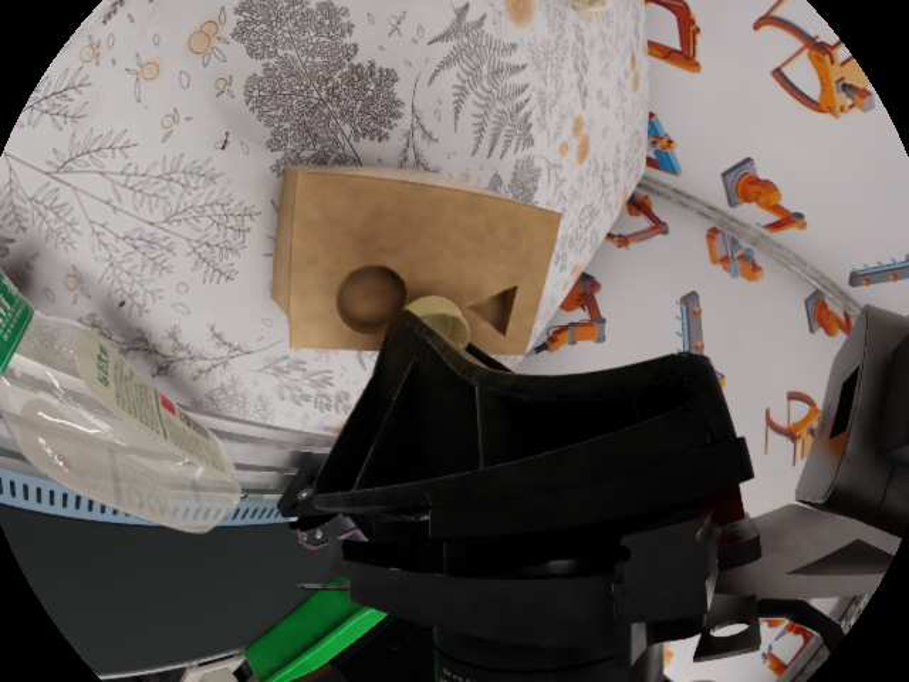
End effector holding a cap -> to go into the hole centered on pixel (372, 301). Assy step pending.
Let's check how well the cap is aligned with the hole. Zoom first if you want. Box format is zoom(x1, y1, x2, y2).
zoom(300, 180, 590, 470)
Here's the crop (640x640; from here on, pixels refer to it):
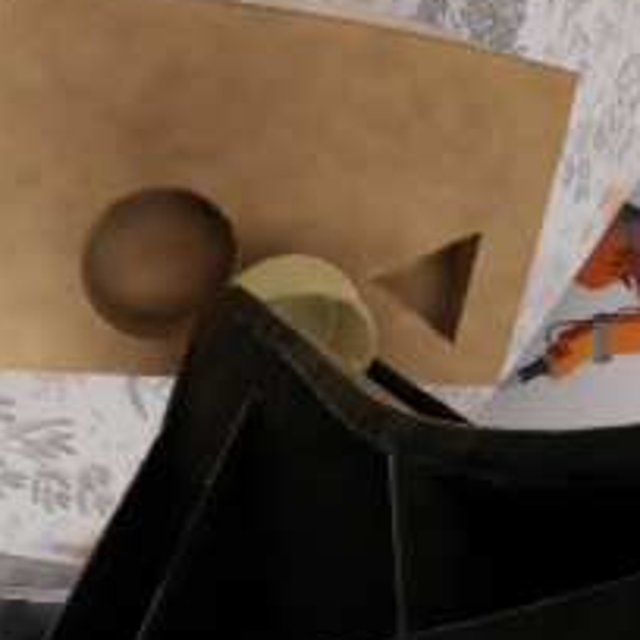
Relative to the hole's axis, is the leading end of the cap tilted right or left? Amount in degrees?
0°
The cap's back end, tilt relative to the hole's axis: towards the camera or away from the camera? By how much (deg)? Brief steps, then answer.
If it were straight, the cap would be seen about 26° from end-on
It's seen about 38° from end-on
Its back end leans 38 - 26 = 12° away from the camera, so its leading end points towards the camera
=> Away, 12°
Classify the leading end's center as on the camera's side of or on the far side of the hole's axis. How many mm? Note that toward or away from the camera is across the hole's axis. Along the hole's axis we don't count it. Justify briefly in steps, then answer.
Leading end at (282,315), hole at (160,266)
Gap along the axis ≈ 4.9 mm
Pushed straight in, it lands at (277,306)
Its miss has a component of 77.5 px away from the camera
Scale that way ≈ 4.6 px/mm
Offset = 77.5 / 4.6 = 16.8 mm
=> Far side, 16.8 mm
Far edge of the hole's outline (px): (187,335)
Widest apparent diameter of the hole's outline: 162 px
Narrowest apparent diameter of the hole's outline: 152 px
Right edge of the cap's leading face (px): (350,291)
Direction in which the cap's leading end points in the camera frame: [-0.32, -0.60, 0.73]
